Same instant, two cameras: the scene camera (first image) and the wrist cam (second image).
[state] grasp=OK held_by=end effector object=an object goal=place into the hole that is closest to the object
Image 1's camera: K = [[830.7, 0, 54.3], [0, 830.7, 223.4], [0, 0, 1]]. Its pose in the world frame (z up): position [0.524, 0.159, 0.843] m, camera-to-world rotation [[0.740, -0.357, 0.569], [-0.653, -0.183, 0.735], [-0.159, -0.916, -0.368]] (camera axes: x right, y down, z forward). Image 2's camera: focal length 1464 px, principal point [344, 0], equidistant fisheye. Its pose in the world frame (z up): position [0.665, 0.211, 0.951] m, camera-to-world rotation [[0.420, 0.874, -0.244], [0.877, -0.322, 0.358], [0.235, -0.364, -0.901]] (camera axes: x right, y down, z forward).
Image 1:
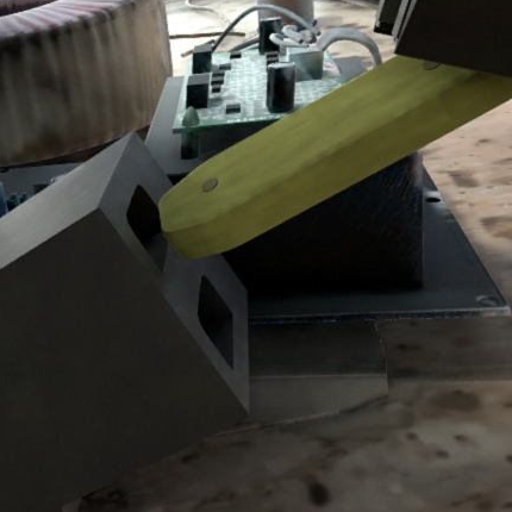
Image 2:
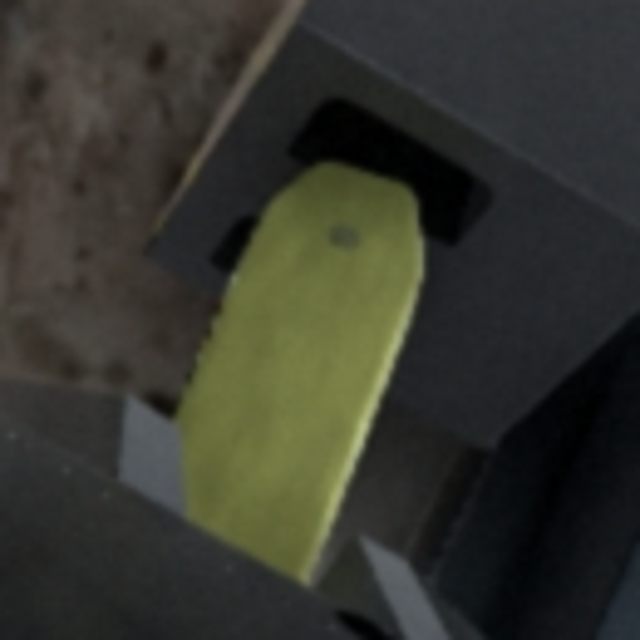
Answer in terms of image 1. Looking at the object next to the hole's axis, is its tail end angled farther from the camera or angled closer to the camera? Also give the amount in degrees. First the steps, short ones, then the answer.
If it were straight, the object would be seen about 75° from end-on
It's seen about 76° from end-on
Its tail end leans 76 - 75 = 1° farther from the camera, so its leading end points closer to the camera
Answer: farther, 1 degree

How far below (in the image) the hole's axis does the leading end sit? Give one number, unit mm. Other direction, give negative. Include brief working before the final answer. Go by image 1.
Leading end at [166, 229], hole at [149, 223]
Gap along the axis ≈ 2.9 mm
Pushed straight in, it lands at [155, 236]
Its miss has a component of 14.4 px down in the image
Scale that way ≈ 4.66 px/mm
Offset = 14.4 / 4.66 = 3.1 mm
Answer: 3.1

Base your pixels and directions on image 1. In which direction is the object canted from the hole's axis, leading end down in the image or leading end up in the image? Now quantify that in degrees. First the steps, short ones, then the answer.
Leading end at [166, 229]
50 mm back along its center line: [391, 111]
If it were straight, that would be at [385, 100]
The difference has a component of 12.7 px down in the image
At about 5.24 px/mm, that's 12.7 / 5.24 = 2.4 mm
Its tail end leans asin(2.4 / 50) = 3° that way, so its leading end points up in the image
Answer: up, 3 degrees

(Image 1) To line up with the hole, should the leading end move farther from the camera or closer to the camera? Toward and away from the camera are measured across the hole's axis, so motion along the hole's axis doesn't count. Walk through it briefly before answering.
Image 1: leading end at [166, 229], hole at [149, 223]
Image 2: leading end at [364, 190], hole at [392, 171]
Let g be the gap along the axis, d the offset away from image 1's camera, and s the offset downward in image 1
s ≈ 3.1 mm
In image 1 it looks 2.5 mm out along the axis: 0.96 g + 0.27 d = 2.5
In image 2 it looks -2.6 mm across the axis (right is positive): 0.88 d - 0.47 s = -2.6
Solving: g = 3.0 mm, d = -1.3 mm
Answer: farther

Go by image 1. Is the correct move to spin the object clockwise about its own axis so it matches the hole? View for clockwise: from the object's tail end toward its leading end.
yes
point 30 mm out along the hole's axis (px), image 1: [271, 149]
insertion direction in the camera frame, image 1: [-0.79, 0.50, 0.37]
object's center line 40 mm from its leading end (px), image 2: [265, 427]
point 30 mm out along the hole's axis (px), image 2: [330, 334]
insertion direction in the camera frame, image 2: [0.26, -0.53, 0.80]
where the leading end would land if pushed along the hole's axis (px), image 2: [370, 176]

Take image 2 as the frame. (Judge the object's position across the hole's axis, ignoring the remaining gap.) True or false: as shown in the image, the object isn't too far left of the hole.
False

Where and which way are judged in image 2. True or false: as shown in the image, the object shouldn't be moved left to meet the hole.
True
